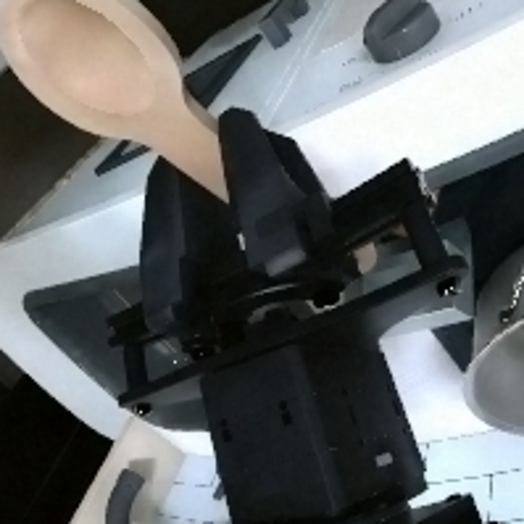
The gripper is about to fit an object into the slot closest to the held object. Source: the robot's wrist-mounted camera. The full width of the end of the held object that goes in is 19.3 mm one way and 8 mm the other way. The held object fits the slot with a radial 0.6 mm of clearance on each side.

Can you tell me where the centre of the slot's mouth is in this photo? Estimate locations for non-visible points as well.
(386, 280)
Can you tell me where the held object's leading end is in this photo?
(362, 264)
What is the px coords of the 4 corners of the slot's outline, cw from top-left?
(362, 275), (410, 263), (412, 286), (363, 297)
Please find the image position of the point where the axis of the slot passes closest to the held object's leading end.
(378, 276)
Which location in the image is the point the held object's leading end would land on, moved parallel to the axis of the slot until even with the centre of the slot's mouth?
(370, 269)
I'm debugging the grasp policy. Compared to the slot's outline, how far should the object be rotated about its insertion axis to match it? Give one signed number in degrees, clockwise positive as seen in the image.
17°
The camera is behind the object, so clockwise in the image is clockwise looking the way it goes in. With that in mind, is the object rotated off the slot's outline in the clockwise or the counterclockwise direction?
It's rotated off in the counterclockwise direction.
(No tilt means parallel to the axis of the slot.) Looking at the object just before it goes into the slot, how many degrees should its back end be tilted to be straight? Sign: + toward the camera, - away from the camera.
+3°
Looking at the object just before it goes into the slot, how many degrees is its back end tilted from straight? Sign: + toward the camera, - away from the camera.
-3°
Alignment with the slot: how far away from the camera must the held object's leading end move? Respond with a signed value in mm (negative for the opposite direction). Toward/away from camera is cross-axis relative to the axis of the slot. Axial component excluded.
-9.0
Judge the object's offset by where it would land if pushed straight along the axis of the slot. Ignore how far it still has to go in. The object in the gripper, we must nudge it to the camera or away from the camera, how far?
To the camera, 9.0 mm.
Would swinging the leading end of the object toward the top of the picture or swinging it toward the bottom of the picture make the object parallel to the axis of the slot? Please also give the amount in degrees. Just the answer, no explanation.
Up, 3°
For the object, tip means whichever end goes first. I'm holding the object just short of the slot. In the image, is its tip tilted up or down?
Down
